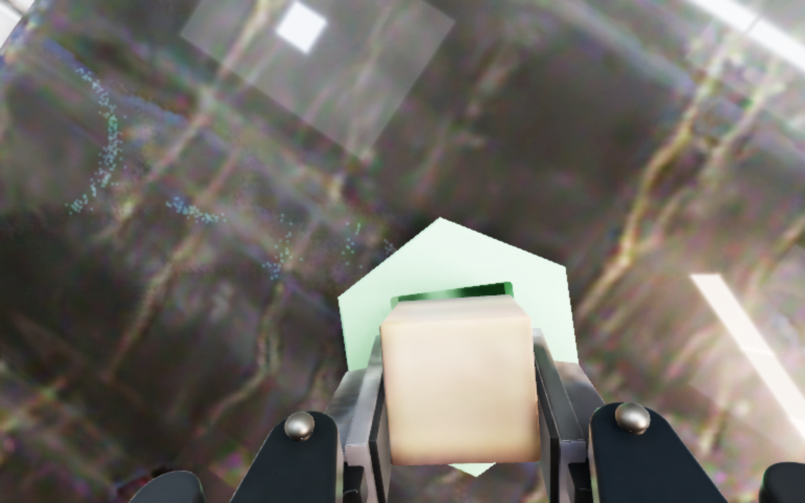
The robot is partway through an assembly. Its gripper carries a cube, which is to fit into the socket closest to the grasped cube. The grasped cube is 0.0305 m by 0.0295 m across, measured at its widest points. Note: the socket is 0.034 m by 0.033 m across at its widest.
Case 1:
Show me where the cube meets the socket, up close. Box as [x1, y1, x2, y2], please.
[340, 220, 580, 460]
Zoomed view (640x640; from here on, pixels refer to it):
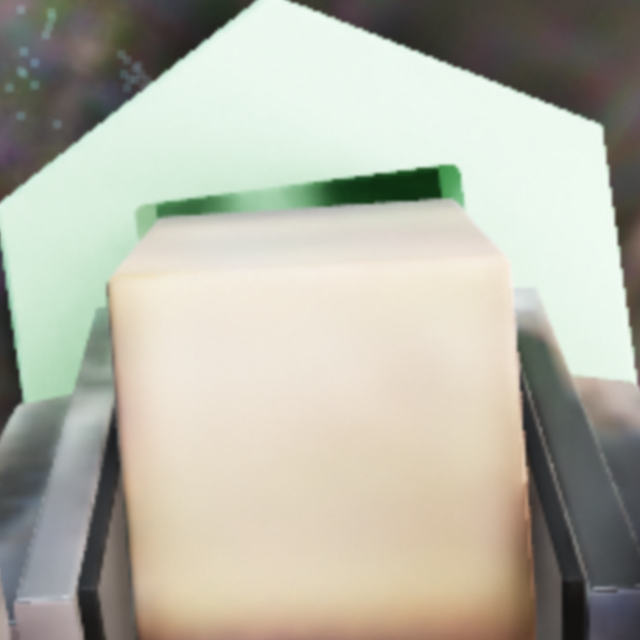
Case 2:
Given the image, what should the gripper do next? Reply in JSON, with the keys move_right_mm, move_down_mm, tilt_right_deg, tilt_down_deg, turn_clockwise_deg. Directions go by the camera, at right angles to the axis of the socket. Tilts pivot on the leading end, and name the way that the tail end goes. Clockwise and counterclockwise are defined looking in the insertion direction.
{"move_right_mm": 0.2, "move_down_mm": -0.4, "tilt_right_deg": 1, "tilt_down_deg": 0, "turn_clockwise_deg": -4}
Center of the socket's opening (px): (316, 341)
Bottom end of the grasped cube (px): (315, 351)
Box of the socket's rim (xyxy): [133, 162, 503, 515]
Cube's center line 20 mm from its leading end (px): (317, 407)
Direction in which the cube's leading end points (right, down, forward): [0.11, -0.03, 0.99]
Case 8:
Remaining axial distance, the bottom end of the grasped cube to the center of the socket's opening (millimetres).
Hard to tell when looking along the axis: about 0 to 12 mm. A look from the side would help.
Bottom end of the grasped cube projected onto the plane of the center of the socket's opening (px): (314, 344)
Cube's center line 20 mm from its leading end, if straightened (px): (321, 405)
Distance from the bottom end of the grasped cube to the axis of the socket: 0.4 mm
